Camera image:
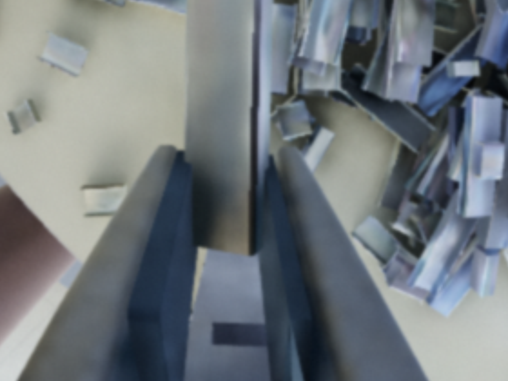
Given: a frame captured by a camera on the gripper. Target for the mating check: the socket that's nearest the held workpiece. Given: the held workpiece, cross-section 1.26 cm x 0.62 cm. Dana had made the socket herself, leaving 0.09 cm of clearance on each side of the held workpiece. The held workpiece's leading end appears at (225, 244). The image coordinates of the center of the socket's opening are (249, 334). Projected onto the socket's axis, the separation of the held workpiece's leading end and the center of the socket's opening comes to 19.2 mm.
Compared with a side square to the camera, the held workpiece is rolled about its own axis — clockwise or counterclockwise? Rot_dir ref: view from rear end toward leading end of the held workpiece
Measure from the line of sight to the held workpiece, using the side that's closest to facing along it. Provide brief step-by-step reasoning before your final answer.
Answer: Across its leading end, its midline runs from (192, 238) to (260, 250)
Square to the camera, that would run from (188, 243) to (262, 244)
So it's rolled about 24° clockwise
So: Clockwise
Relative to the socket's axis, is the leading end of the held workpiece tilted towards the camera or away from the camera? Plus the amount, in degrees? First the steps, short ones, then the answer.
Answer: If it were straight, the held workpiece would be seen about 68° from end-on
It's seen about 68° from end-on
Its rear end leans 68 - 68 = 0°
So: 0°
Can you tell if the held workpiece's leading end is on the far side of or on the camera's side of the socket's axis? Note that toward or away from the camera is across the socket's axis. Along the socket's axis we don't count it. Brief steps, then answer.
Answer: Leading end at (225, 244), socket at (249, 334)
Gap along the axis ≈ 19.2 mm
Pushed straight in, it lands at (224, 337)
Its miss has a component of 4.3 px towards the camera
Scale that way ≈ 2.88 px/mm
Offset = 4.3 / 2.88 = 1.5 mm
So: Camera's side
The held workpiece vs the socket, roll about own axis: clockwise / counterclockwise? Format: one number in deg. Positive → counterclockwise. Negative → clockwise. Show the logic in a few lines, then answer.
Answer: Across its leading end, its midline runs from (192, 238) to (260, 250)
Matched to the socket, that would run from (188, 243) to (262, 245)
So it's rolled about 21° clockwise
So: -21
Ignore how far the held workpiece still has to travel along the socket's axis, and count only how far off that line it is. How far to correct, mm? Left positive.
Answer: -4.7 mm
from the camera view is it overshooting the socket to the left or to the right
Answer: to the left
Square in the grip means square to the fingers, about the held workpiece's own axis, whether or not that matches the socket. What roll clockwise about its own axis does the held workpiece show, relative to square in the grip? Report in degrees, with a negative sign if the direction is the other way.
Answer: 24
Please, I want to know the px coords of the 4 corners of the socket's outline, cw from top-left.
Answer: (212, 322), (285, 324), (288, 346), (209, 344)
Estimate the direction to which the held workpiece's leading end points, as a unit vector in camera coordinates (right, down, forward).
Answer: [-0.02, 0.99, 0.15]
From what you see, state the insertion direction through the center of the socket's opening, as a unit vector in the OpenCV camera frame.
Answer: [-0.04, 0.99, 0.16]
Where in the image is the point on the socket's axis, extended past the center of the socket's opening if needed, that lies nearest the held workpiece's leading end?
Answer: (252, 241)
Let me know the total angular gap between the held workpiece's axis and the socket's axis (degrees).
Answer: 1°
